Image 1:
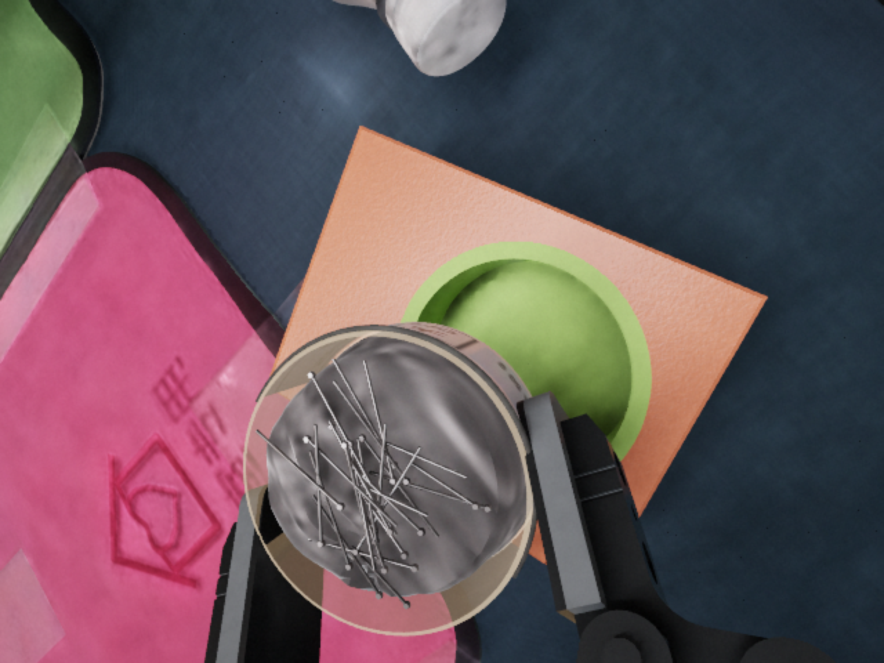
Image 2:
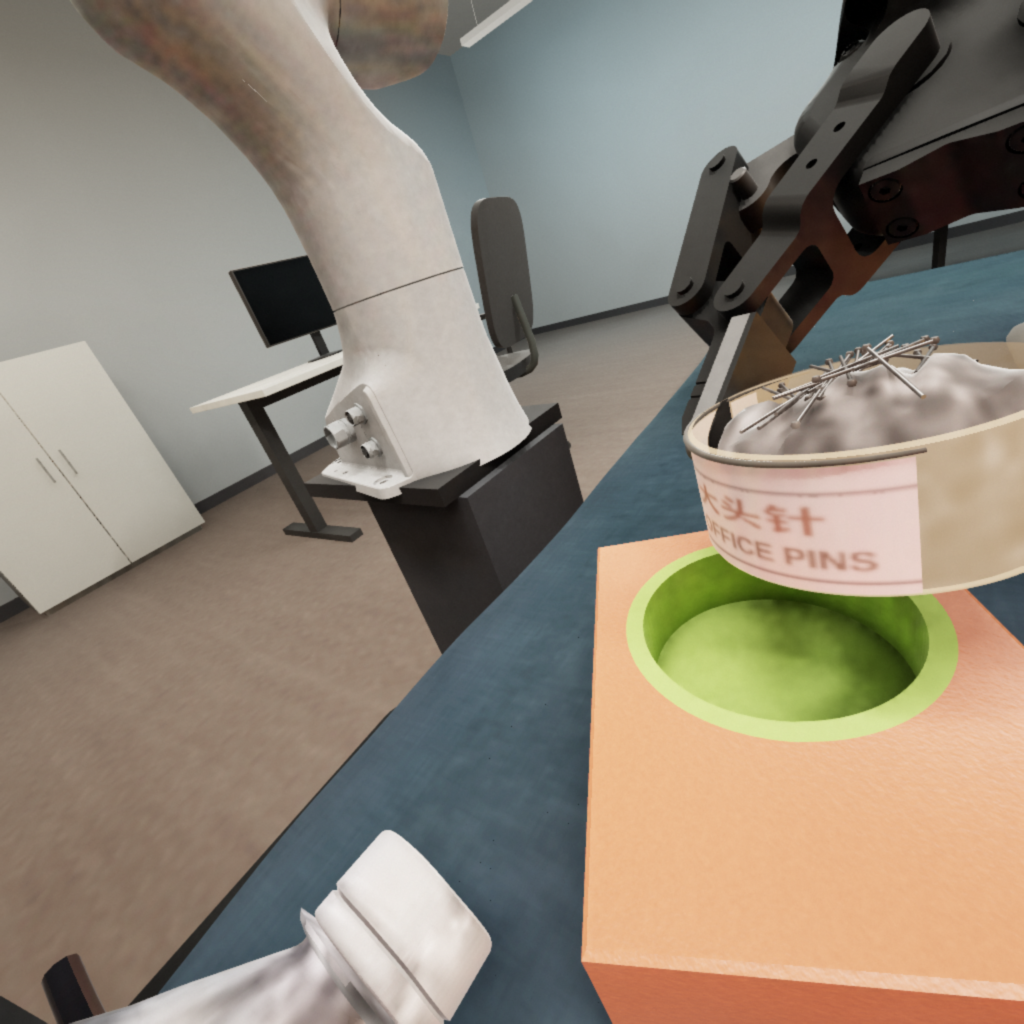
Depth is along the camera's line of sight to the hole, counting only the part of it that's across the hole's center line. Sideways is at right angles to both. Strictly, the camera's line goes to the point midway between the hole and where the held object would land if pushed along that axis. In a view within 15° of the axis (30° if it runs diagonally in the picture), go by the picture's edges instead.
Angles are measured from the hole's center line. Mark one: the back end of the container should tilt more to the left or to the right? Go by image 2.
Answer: right
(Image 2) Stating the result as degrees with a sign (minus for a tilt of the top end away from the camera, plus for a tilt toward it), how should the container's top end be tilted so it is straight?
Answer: +4°
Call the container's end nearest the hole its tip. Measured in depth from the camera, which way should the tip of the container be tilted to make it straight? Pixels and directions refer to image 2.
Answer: Away from the camera
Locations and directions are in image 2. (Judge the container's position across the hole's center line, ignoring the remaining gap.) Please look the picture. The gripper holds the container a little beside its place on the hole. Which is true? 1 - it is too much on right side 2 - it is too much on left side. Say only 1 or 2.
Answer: 1
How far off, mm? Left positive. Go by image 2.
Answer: -18.8 mm
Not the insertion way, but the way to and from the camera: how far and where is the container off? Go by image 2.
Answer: 1.4 mm too close to the camera
